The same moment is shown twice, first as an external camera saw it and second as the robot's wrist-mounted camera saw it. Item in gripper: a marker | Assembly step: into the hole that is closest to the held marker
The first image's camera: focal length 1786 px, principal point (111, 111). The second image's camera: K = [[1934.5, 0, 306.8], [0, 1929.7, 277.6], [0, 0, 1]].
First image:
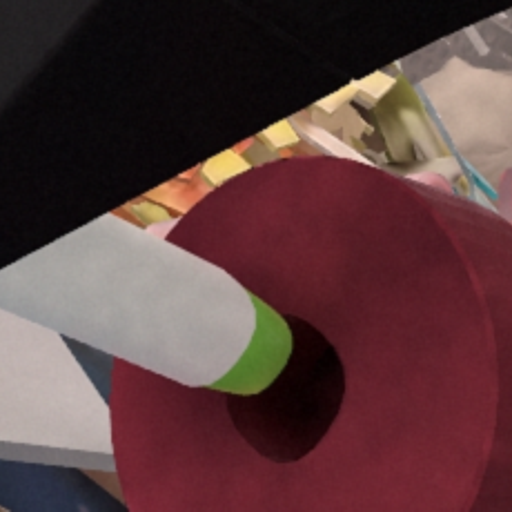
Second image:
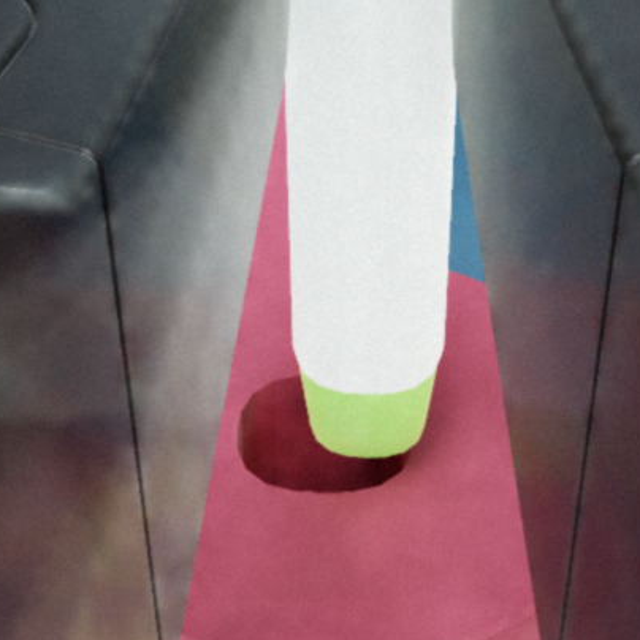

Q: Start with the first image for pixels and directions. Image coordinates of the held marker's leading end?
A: (256, 350)

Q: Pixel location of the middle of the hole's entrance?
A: (283, 388)

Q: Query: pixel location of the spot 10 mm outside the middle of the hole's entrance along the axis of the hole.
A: (224, 377)

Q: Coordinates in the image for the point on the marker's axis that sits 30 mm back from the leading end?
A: (84, 272)

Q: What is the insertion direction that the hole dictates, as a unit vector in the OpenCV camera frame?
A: [0.67, 0.21, 0.71]

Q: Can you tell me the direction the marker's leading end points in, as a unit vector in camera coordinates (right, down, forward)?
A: [0.59, 0.34, 0.74]

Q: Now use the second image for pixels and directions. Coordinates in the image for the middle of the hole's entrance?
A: (325, 431)

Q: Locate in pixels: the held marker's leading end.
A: (367, 420)

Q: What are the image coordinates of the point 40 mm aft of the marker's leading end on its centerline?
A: (371, 30)

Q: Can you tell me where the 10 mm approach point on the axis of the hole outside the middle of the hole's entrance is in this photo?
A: (324, 337)

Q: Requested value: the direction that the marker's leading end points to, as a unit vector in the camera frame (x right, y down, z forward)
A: [0.02, 0.69, 0.72]

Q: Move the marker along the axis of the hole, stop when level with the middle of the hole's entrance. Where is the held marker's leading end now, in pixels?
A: (367, 447)

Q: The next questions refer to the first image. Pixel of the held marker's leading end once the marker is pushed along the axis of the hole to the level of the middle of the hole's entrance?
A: (273, 353)

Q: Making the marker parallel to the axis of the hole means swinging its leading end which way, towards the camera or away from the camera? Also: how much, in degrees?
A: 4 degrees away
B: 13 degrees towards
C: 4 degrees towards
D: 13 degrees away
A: C

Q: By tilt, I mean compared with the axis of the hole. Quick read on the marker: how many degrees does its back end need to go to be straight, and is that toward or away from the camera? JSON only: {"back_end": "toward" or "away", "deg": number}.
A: {"back_end": "away", "deg": 4}

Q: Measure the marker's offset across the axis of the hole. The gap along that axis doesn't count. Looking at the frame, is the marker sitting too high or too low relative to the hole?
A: Too high

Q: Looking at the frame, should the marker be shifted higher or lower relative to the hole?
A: Lower

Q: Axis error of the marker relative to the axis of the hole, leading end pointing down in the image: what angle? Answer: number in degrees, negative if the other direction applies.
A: 8

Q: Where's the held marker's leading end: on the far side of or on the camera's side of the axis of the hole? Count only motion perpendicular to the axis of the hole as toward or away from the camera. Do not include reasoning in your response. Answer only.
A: Far side

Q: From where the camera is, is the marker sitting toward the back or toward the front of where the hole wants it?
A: back
